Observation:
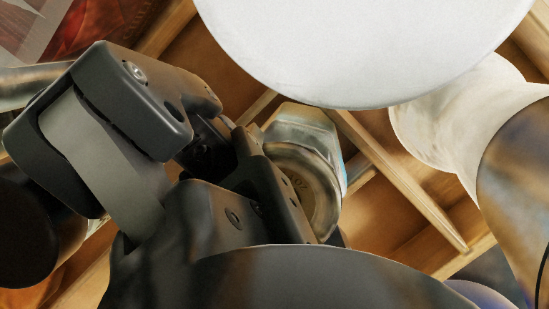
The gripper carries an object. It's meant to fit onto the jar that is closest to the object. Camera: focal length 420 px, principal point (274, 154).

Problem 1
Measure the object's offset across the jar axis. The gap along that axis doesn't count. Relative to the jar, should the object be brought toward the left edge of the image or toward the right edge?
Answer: It should be brought toward the right edge.
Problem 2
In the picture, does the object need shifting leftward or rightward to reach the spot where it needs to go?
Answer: It needs shifting rightward.
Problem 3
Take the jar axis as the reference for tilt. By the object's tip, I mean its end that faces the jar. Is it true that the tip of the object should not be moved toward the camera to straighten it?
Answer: Yes
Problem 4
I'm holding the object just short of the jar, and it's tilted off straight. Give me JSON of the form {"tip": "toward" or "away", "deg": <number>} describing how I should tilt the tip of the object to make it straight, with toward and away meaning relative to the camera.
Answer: {"tip": "away", "deg": 3}
